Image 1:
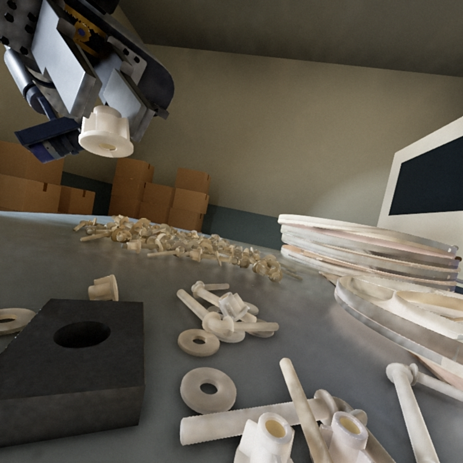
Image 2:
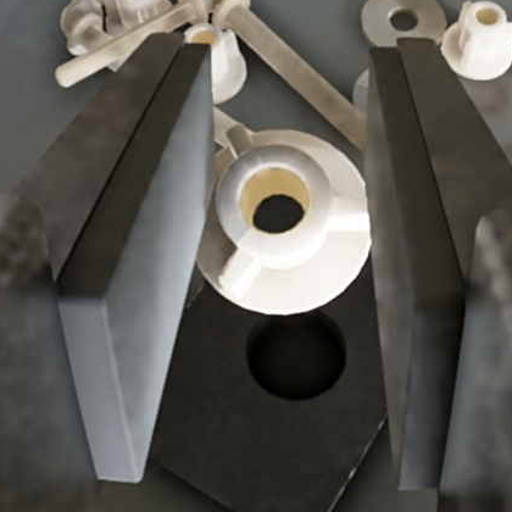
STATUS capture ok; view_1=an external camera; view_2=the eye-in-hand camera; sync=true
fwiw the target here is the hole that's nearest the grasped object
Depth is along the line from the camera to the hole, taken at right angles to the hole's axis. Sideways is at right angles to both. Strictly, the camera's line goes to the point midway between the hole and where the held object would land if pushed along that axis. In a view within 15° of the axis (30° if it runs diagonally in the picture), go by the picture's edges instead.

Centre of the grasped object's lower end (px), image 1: [107, 147]
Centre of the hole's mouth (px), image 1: [83, 333]
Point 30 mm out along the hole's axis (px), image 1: [93, 276]
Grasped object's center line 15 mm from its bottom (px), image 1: [108, 119]
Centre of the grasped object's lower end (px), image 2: [279, 222]
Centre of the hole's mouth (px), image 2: [295, 351]
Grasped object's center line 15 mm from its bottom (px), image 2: [275, 204]
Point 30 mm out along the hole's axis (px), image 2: [292, 315]
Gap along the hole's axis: 9.46 cm
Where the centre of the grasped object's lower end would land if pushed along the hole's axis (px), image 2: [296, 381]
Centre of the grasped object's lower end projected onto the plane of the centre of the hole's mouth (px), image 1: [77, 326]
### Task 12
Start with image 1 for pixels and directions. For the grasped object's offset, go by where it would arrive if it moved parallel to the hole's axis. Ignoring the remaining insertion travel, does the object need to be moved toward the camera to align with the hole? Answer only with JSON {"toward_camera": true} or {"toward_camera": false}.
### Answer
{"toward_camera": true}
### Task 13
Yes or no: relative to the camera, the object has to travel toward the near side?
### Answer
Yes
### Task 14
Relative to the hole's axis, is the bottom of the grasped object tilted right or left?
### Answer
Right
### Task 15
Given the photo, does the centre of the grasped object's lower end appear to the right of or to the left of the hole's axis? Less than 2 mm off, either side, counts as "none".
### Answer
Left
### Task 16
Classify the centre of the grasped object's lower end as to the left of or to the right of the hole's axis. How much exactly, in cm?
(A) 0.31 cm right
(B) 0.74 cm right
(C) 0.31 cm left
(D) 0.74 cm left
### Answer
C
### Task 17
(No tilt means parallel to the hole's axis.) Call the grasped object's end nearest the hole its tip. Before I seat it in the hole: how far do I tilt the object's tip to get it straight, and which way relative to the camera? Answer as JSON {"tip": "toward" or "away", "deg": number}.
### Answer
{"tip": "away", "deg": 15}
